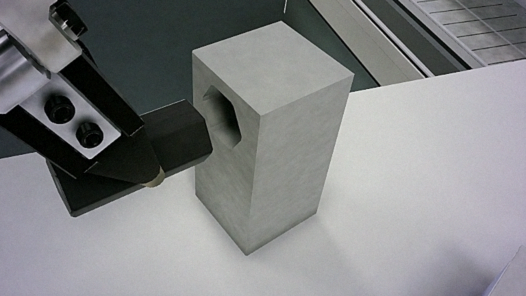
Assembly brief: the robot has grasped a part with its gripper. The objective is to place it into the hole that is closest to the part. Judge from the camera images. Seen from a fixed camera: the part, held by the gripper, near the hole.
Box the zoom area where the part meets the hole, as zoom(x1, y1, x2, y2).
zoom(30, 0, 320, 290)
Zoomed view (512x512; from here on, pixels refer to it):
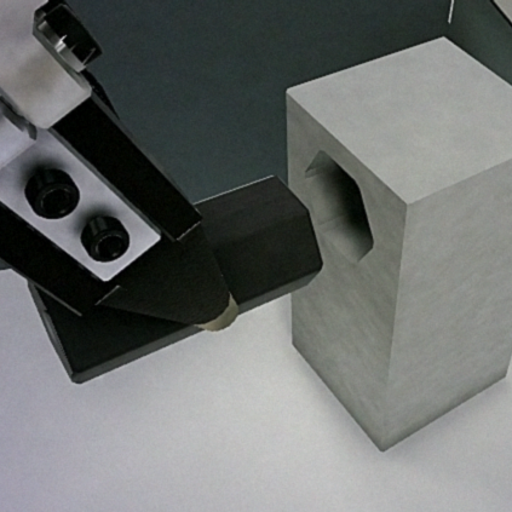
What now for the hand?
It's lined up and straight, so slide it straight in.
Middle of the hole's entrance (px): (337, 208)
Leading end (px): (294, 229)
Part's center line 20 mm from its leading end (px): (196, 268)
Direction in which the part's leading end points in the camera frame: [0.81, -0.36, 0.46]
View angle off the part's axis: 69°
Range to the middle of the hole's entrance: 16.3 cm
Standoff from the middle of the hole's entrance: 10.1 mm
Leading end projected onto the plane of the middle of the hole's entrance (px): (338, 210)
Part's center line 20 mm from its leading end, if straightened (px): (198, 270)
